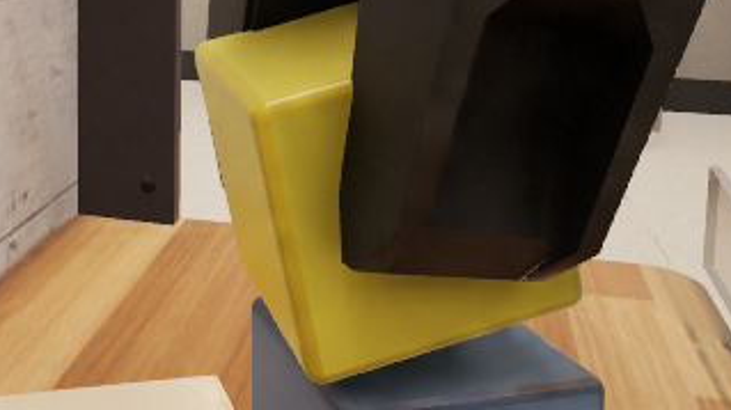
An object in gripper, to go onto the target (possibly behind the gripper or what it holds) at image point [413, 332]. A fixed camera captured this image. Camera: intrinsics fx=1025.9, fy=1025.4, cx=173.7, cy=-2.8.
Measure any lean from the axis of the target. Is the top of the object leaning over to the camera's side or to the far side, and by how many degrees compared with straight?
To the camera's side, 8 degrees.
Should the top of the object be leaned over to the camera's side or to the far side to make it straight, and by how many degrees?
To the far side, 8 degrees.
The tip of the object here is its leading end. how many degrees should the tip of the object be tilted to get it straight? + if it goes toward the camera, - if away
+8°
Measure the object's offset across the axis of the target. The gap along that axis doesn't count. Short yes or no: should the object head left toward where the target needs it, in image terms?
No
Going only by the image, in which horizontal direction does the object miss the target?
Leftward
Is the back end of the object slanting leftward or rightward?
It slants leftward.
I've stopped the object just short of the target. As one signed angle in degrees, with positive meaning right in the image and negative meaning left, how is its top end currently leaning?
-11°
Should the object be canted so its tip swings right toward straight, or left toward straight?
Left
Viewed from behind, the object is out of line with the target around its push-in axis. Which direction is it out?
Clockwise
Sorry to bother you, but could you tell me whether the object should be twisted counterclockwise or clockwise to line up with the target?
Counterclockwise
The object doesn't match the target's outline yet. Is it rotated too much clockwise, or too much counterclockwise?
It's rotated too much clockwise.
